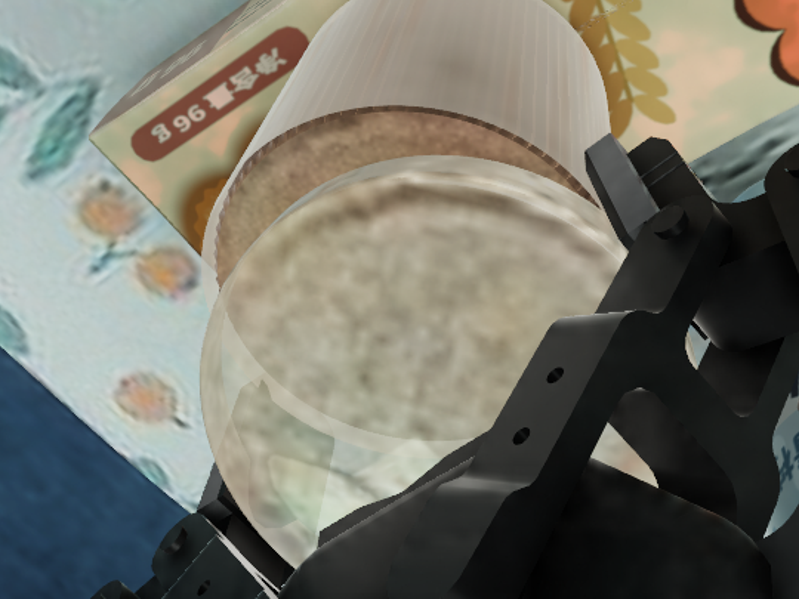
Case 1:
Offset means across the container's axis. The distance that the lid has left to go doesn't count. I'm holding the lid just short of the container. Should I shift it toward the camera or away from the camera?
I should shift it toward the camera.
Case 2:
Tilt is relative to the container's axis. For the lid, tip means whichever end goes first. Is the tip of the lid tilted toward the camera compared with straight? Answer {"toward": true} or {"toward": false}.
{"toward": false}
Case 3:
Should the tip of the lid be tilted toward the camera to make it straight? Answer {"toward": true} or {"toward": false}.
{"toward": true}
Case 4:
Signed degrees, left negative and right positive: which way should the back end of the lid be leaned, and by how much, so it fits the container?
+4°
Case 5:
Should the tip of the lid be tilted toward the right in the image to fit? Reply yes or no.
no
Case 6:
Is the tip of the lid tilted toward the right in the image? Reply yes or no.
yes
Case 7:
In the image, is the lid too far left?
No
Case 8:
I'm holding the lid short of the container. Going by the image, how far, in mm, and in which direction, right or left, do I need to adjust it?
9.4 mm, left
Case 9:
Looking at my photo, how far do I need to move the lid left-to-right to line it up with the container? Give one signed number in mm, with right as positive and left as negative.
-9.4 mm
